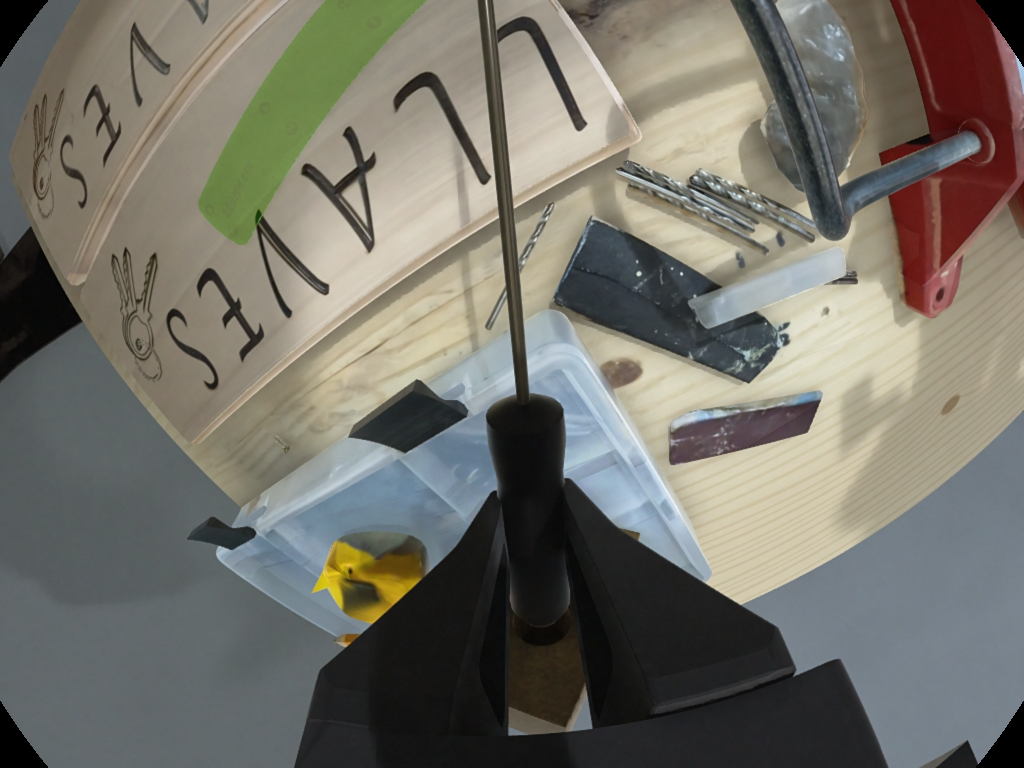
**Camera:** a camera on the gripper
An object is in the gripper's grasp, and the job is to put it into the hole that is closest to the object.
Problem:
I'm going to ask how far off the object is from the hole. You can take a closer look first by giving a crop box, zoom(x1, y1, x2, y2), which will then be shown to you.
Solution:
zoom(400, 430, 680, 710)
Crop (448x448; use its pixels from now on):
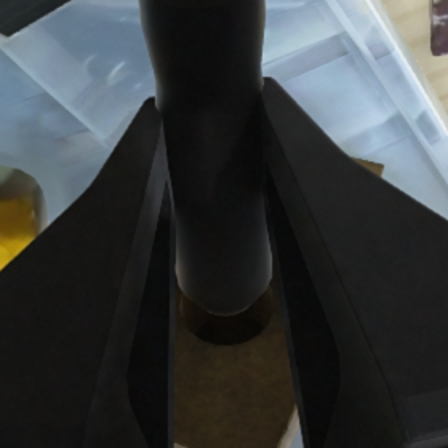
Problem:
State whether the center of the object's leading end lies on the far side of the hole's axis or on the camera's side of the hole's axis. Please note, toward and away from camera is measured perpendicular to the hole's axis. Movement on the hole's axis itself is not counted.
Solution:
Far side
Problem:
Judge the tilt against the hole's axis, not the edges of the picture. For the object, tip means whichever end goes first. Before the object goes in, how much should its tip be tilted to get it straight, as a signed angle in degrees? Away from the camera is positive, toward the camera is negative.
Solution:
+3.3°
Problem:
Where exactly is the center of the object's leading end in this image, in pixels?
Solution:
(225, 290)
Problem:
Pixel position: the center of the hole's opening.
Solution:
(227, 303)
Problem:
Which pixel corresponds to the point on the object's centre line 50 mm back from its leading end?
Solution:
(213, 149)
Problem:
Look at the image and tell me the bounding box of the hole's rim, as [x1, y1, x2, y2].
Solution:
[179, 264, 274, 345]
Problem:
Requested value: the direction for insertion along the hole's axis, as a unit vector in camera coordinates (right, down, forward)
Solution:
[0.09, 0.85, 0.52]
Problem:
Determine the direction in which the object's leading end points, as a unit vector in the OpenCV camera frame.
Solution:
[0.09, 0.88, 0.47]
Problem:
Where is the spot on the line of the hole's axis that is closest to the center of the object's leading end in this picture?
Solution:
(226, 296)
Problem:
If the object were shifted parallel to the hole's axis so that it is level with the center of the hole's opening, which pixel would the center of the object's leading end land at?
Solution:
(226, 297)
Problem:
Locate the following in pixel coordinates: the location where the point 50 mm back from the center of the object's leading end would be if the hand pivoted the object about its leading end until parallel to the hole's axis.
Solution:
(215, 161)
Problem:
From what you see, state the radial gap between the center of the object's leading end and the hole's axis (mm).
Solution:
1.6 mm
